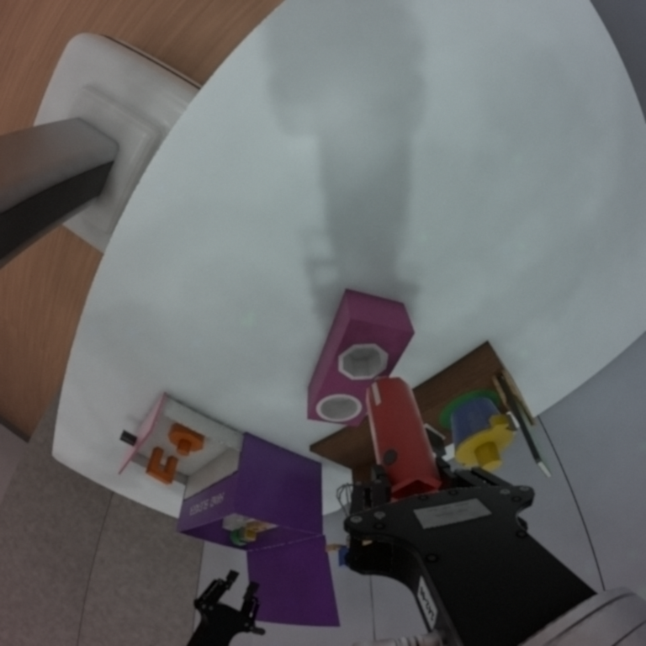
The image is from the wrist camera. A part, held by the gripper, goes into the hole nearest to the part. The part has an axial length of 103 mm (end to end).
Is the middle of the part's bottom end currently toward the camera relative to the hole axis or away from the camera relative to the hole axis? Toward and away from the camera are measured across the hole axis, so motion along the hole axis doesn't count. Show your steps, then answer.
Leading end at (384, 380), hole at (363, 362)
Gap along the axis ≈ 21.2 mm
Pushed straight in, it lands at (380, 362)
Its miss has a component of 3.4 px away from the camera
Scale that way ≈ 0.81 px/mm
Offset = 3.4 / 0.81 = 4.2 mm
Answer: away

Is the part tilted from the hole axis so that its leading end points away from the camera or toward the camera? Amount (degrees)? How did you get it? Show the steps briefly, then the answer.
Leading end at (384, 380)
50 mm back along its center line: (396, 427)
If it were straight, that would be at (394, 431)
The difference has a component of 3.9 px toward the camera
At about 0.73 px/mm, that's 3.9 / 0.73 = 5.3 mm
Its tail end leans asin(5.3 / 50) = 6° that way, so its leading end points away from the camera
Answer: away, 6 degrees

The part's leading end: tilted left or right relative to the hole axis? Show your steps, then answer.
Leading end at (384, 380)
50 mm back along its center line: (396, 427)
If it were straight, that would be at (394, 431)
The difference has a component of 2.7 px right
At about 1.41 px/mm, that's 2.7 / 1.41 = 1.9 mm
Its tail end leans asin(1.9 / 50) = 2° that way, so its leading end points left
Answer: left
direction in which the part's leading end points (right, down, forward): [-0.03, -0.52, 0.86]
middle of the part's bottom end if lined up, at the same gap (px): (365, 380)
